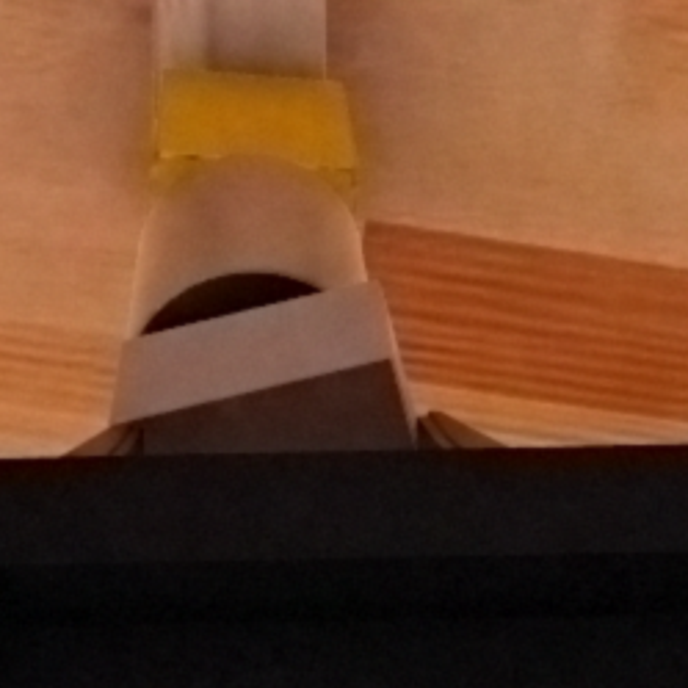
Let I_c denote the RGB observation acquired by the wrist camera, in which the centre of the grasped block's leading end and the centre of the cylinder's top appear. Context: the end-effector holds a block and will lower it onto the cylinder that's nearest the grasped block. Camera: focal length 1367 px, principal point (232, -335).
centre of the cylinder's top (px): (252, 394)
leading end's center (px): (281, 427)
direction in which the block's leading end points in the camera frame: [0.01, -0.11, 0.99]

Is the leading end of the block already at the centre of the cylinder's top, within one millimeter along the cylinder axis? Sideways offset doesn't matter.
no
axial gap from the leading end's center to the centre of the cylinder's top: 5 mm

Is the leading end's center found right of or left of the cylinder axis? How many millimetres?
3 mm right

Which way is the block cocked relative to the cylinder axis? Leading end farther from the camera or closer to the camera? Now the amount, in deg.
0.3 degrees closer

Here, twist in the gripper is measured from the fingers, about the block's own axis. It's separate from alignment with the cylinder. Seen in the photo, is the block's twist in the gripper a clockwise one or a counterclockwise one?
It's a counterclockwise twist.
